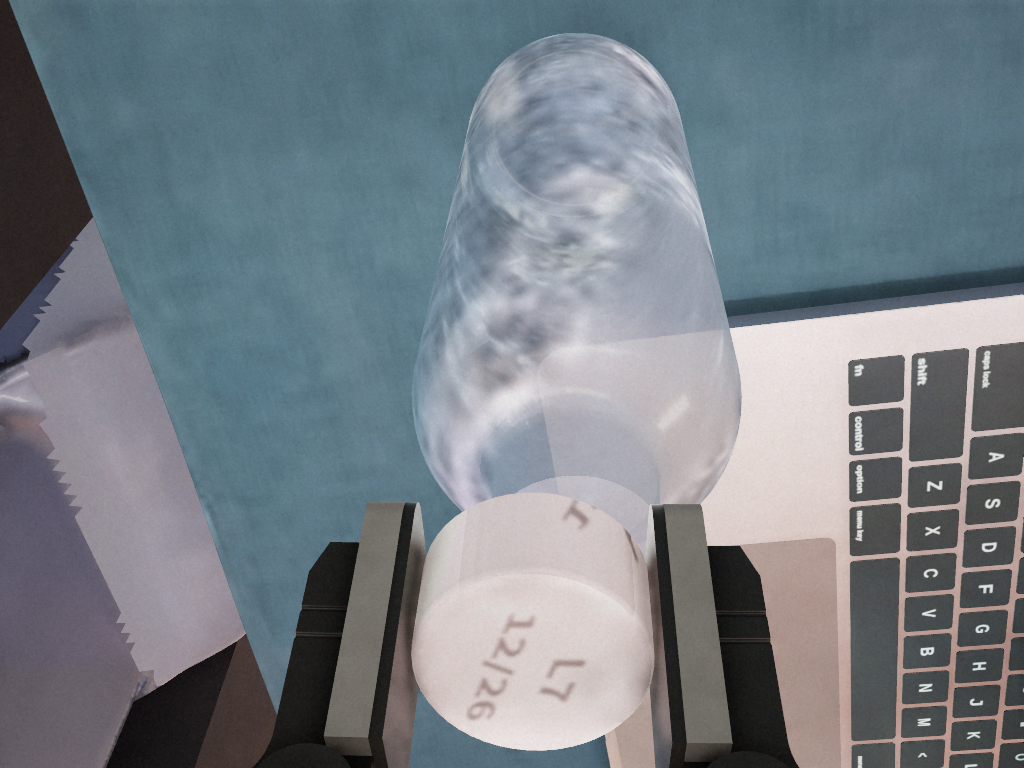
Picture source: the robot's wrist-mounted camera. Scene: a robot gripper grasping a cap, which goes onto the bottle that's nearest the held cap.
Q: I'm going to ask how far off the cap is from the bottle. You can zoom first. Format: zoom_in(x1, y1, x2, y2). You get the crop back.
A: zoom_in(260, 268, 760, 768)
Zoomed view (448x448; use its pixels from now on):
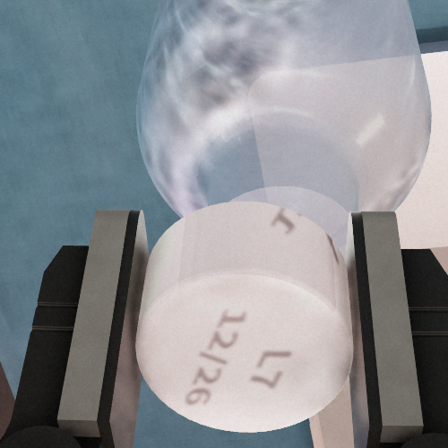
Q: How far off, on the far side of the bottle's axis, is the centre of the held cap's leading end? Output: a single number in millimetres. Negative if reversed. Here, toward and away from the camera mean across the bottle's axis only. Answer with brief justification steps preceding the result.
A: Leading end at (246, 282), bottle at (282, 247)
Gap along the axis ≈ 8.1 mm
Pushed straight on, it lands at (248, 248)
Its miss has a component of 2.0 px away from the camera
Scale that way ≈ 4.54 px/mm
Offset = 2.0 / 4.54 = 0.4 mm
Answer: +0.4
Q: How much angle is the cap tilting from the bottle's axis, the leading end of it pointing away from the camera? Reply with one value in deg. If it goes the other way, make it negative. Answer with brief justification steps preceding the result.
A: If it were straight, the cap would be seen about 44° from end-on
It's seen about 40° from end-on
Its back end leans 44 - 40 = 4° toward the camera, so its leading end points away from the camera
Answer: +4
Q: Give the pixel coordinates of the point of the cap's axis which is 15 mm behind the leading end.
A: (243, 349)
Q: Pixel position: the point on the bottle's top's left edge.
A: (203, 244)
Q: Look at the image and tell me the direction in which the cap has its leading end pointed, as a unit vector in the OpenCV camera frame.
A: [0.05, -0.50, 0.86]
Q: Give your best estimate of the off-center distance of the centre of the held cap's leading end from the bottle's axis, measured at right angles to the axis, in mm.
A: 5.6 mm
